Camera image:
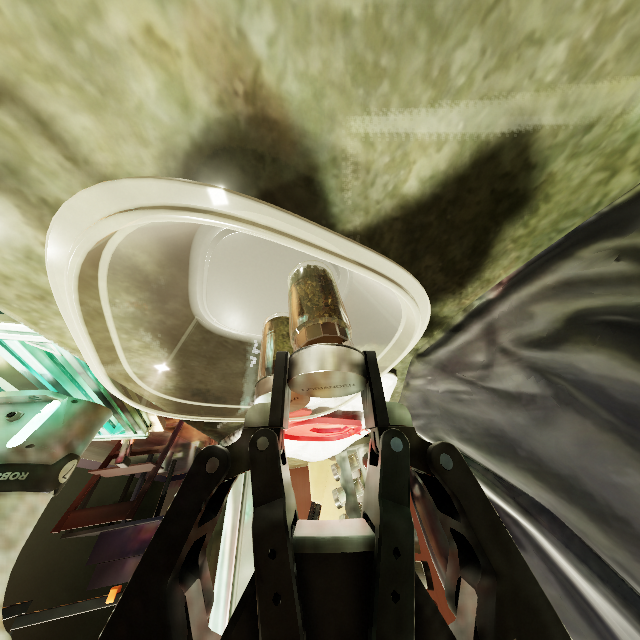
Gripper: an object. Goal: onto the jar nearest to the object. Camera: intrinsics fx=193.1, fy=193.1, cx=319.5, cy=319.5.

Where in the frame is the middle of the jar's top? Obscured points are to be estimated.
(324, 354)

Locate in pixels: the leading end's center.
(326, 362)

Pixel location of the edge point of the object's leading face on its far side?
(330, 376)

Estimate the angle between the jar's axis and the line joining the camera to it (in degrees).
55

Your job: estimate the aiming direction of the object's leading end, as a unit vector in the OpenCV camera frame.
[-0.02, -0.80, 0.61]

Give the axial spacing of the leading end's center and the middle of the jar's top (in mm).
6.6

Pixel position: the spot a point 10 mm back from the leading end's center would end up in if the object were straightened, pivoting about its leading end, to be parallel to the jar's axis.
(329, 377)

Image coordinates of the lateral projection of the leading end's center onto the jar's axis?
(326, 364)

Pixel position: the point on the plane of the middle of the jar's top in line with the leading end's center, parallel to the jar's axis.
(325, 352)

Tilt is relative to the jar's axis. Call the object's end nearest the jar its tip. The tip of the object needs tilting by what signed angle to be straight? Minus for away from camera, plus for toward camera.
-7°

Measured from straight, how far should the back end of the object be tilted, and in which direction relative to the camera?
7°, toward the camera

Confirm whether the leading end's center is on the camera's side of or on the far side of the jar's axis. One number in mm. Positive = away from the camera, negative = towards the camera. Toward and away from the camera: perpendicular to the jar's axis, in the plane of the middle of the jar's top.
-2.1

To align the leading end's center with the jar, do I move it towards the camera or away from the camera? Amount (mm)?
2.1 mm away

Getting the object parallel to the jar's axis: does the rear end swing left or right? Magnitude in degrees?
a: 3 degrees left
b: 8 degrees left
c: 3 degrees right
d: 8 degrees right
d

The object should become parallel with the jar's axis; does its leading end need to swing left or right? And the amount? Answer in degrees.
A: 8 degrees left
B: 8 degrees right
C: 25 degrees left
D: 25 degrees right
A
